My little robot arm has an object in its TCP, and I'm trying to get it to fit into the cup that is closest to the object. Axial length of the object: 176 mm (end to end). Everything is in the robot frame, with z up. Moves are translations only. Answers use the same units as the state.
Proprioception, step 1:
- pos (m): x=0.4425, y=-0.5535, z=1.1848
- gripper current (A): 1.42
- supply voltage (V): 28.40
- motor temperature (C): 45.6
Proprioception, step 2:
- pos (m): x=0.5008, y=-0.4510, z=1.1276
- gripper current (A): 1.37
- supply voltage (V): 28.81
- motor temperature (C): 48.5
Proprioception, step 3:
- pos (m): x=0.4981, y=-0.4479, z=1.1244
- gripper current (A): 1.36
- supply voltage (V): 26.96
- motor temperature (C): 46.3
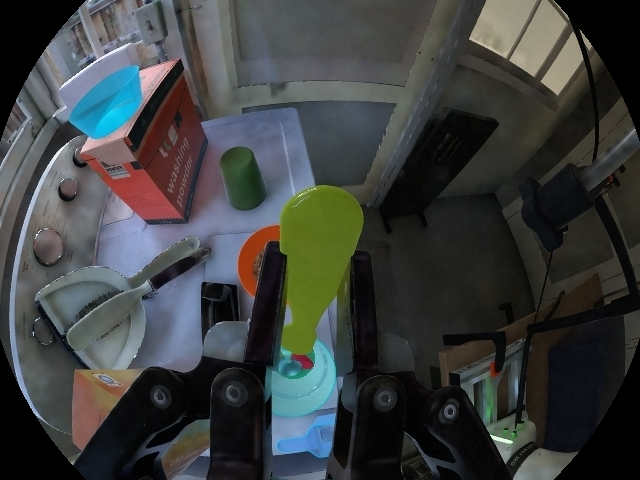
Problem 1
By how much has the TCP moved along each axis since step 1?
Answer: x=0.0556, y=0.1056, z=-0.0604

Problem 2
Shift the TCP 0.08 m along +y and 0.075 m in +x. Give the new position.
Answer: x=0.5731, y=-0.3679, z=1.1244
